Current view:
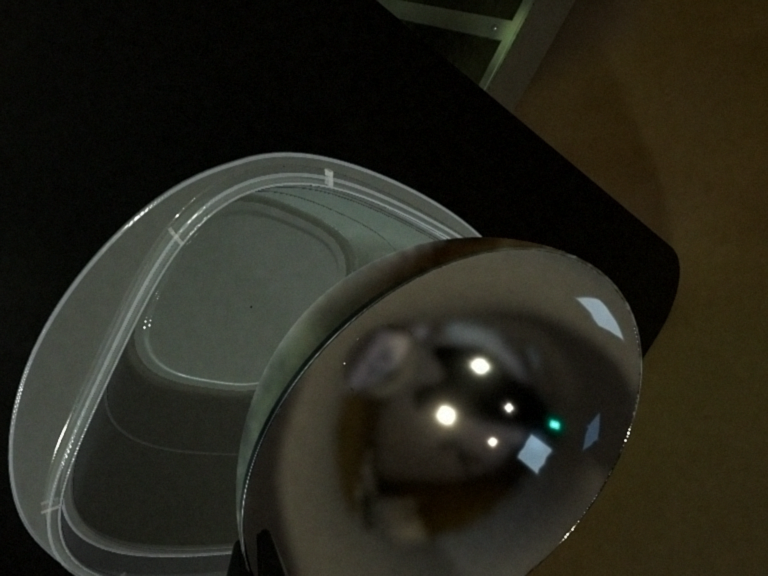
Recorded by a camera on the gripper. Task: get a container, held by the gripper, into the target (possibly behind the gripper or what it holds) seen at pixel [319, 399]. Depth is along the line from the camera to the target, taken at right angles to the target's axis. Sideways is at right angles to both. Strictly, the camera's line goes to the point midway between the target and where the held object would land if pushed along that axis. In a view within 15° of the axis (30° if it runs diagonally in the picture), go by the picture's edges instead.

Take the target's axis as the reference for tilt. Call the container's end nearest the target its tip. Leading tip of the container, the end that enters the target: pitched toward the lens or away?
Away
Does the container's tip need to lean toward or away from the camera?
It needs to lean toward the camera.
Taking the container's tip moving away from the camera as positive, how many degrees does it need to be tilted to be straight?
-8.4°
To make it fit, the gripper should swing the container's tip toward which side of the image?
Left
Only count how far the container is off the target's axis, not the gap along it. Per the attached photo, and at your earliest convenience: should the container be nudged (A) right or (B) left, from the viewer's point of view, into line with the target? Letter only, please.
B
